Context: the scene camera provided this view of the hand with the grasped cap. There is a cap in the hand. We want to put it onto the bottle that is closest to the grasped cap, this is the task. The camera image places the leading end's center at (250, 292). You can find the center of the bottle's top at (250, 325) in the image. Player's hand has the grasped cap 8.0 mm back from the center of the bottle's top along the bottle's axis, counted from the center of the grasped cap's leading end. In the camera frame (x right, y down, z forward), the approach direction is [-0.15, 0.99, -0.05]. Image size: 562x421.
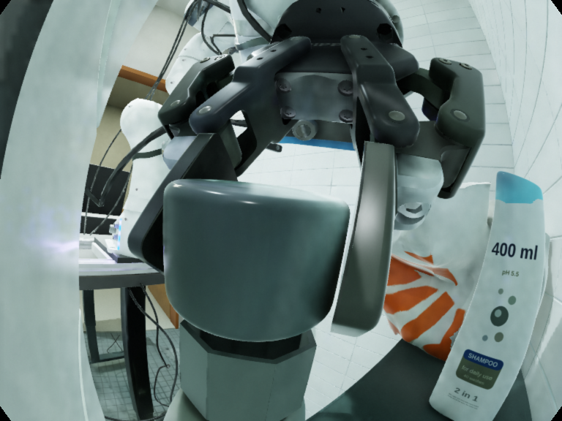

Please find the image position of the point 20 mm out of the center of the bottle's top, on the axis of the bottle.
(262, 241)
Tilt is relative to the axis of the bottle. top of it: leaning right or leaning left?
left
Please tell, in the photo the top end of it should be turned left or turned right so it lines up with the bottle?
right
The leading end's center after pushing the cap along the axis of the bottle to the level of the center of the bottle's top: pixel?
(246, 324)
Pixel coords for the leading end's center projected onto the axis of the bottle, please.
(255, 293)
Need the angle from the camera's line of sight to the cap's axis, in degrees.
60
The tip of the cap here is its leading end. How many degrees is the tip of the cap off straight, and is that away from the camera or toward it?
12°, away from the camera
